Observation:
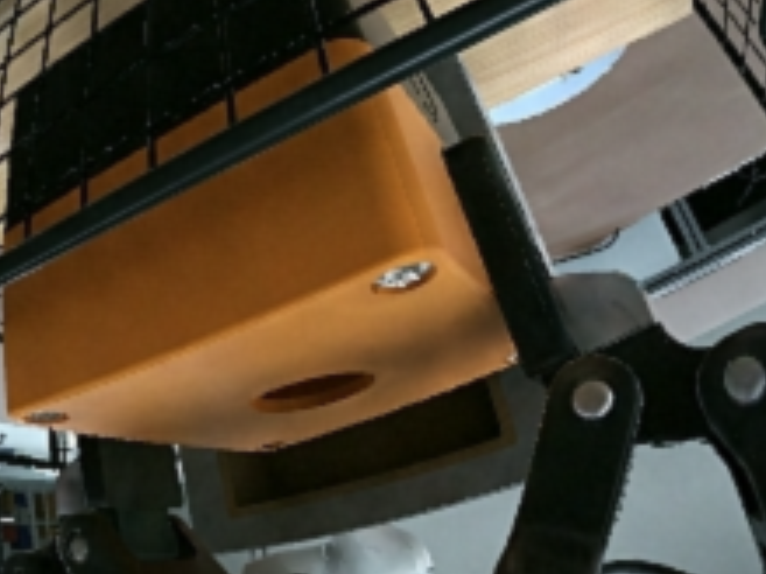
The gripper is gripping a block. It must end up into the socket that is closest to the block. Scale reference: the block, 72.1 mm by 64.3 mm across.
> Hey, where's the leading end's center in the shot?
[360, 282]
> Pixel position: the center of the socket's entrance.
[329, 354]
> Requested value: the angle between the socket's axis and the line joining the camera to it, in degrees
29
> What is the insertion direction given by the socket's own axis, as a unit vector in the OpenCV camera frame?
[0.44, 0.42, 0.79]
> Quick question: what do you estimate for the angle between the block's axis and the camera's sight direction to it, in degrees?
29
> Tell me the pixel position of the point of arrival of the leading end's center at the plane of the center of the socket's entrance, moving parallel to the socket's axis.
[388, 298]
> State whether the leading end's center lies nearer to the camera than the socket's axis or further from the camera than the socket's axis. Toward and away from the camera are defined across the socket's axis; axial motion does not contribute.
nearer
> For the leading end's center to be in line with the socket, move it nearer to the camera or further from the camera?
further
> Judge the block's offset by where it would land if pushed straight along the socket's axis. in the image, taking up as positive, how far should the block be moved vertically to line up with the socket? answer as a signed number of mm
-20 mm
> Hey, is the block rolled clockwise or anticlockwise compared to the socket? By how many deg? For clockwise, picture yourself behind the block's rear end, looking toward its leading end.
2° anticlockwise
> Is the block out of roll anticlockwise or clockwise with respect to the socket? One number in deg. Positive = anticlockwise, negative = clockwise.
2
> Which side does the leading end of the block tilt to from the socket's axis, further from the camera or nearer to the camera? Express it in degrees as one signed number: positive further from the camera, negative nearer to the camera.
0
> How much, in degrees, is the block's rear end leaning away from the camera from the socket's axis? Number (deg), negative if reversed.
0
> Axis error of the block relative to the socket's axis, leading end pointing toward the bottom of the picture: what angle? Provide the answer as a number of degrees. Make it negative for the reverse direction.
0
